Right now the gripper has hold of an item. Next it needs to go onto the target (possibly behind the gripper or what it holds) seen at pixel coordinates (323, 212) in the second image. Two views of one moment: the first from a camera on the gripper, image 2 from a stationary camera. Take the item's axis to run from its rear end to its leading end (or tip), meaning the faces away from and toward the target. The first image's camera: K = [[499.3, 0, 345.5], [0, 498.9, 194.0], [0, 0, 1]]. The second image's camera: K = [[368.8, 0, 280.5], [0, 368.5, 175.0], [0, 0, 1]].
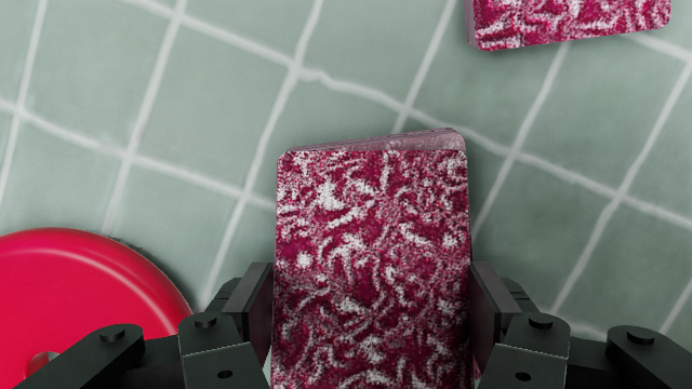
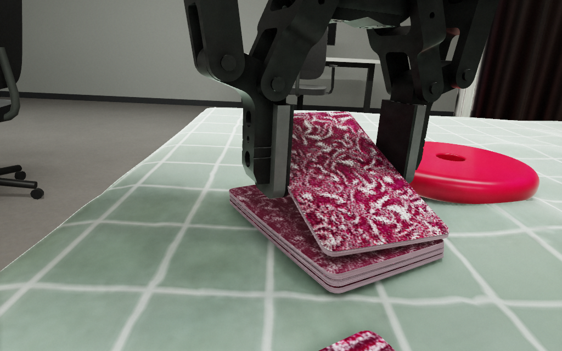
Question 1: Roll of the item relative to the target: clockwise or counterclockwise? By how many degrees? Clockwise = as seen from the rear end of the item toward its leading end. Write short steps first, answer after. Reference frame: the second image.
Across its leading end, its midline runs from [278, 176] to [390, 168]
Matched to the target, that would run from [282, 181] to [386, 163]
So it's rolled about 7° clockwise
So: clockwise, 7°
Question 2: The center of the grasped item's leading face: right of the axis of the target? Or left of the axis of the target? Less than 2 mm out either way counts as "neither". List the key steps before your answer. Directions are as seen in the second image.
Leading end at [338, 171], target at [323, 212]
Gap along the axis ≈ 18.6 mm
Pushed straight on, it lands at [334, 210]
Its miss has a component of 11.2 px right
Scale that way ≈ 2.21 px/mm
Offset = 11.2 / 2.21 = 5.1 mm
So: right
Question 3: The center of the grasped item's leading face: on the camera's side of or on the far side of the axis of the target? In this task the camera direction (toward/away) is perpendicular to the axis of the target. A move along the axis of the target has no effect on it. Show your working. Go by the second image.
The second image: leading end at [338, 171], target at [323, 212]
The first image: leading end at [370, 294], target at [386, 271]
Let g be the gap along the axis, d the offset away from the second image's camera, and s the offset to the right in the second image
s ≈ 5.1 mm
In the second image it looks 18.4 mm out along the axis: 0.91 g + 0.41 d - 0.01 s = 18.4
In the first image it looks -6.0 mm across the axis (right is positive): -0.67 d - 0.74 s = -6.0
Solving: g = 18.8 mm, d = 3.3 mm
So: far side
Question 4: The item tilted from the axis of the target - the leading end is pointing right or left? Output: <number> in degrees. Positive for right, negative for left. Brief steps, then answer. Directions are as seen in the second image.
Leading end at [338, 171]
10 mm back along its center line: [346, 154]
If it were straight, that would be at [340, 150]
The difference has a component of 5.3 px right
At about 2.35 px/mm, that's 5.3 / 2.35 = 2.3 mm
Its rear end leans asin(2.3 / 10) = 13° that way, so its leading end points left
So: -13
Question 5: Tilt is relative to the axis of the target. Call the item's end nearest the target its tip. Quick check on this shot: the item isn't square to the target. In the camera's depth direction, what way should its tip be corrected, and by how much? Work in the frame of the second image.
Toward the camera, 18°
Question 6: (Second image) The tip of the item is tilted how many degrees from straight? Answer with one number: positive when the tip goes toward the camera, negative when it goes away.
-18°
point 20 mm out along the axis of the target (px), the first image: [390, 296]
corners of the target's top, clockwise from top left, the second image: [225, 189], [318, 174], [449, 241], [331, 280]
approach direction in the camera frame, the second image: [-0.05, 0.95, 0.32]
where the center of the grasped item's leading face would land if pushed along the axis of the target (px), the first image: [368, 271]
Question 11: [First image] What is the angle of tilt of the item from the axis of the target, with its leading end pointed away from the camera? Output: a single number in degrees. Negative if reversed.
22
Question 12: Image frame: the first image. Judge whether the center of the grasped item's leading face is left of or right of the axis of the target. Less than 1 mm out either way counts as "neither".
left
